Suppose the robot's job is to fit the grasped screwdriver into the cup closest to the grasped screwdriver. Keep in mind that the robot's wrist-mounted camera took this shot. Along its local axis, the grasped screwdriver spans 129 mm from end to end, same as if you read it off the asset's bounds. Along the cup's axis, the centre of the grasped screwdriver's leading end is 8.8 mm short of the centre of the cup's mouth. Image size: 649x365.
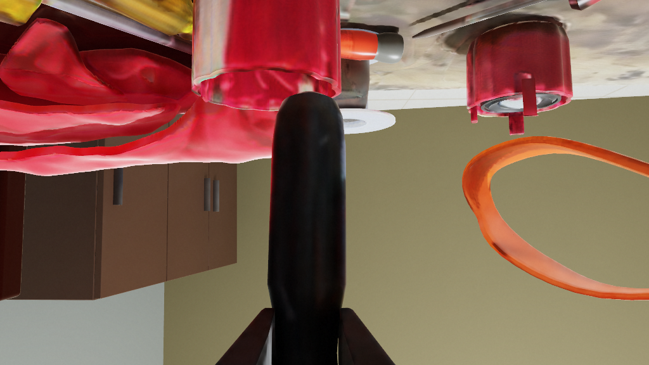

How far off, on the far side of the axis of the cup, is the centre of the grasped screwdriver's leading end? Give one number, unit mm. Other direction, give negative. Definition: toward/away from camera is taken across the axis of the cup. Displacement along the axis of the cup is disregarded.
-23

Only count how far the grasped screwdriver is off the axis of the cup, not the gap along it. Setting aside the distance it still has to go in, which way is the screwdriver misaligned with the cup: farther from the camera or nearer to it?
Nearer

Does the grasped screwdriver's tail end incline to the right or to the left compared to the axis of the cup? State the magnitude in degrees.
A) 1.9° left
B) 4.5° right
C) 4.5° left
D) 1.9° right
A

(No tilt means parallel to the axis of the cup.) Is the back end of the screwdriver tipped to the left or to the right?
left

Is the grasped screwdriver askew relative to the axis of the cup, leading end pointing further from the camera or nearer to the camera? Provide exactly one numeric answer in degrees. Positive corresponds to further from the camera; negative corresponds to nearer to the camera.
11.2

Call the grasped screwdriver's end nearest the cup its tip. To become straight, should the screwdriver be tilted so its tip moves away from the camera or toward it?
It should be tilted so its tip moves toward the camera.

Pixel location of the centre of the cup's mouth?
[268, 92]

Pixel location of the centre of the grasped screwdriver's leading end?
[309, 98]

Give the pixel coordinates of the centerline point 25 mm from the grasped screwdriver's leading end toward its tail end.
[308, 180]

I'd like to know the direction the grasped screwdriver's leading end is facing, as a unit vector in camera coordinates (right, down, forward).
[0.00, -0.96, 0.29]

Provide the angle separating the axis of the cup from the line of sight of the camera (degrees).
73.3°
